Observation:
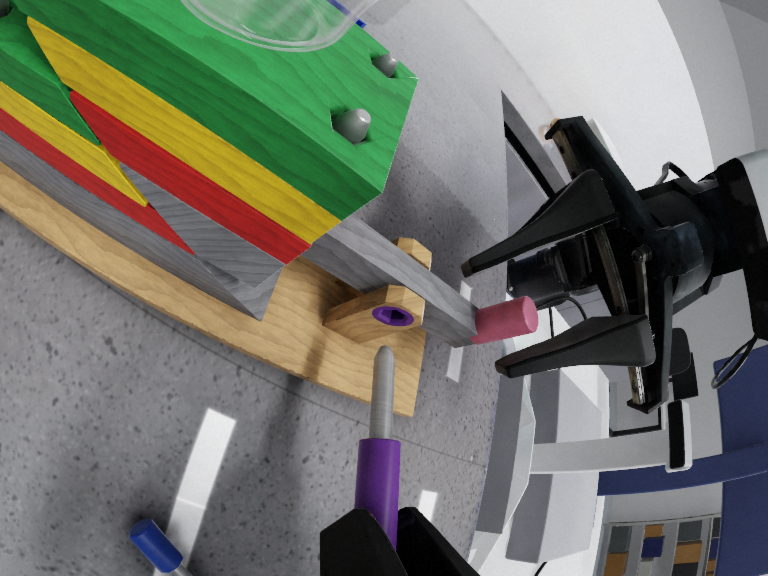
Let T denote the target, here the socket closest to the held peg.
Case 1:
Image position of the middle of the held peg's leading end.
[385, 347]
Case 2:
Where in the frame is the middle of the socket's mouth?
[392, 316]
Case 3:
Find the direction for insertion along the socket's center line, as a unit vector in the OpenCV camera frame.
[0.19, -0.84, 0.50]
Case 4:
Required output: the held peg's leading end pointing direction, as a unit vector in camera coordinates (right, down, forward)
[0.05, -0.82, 0.57]
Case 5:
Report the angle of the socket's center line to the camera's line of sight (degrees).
64°
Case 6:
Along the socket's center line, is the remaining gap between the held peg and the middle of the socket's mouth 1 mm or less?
No
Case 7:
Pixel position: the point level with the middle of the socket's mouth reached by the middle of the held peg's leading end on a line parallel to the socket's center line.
[391, 316]
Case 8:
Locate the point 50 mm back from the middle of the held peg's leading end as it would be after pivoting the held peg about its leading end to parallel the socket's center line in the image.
[356, 477]
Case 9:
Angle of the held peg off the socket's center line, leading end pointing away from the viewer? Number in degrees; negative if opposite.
4
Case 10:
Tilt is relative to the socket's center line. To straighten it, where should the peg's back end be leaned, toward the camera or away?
It should be leaned away from the camera.
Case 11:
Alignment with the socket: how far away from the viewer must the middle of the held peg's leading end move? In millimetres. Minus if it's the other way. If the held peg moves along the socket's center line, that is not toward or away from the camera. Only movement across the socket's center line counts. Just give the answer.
-0.3
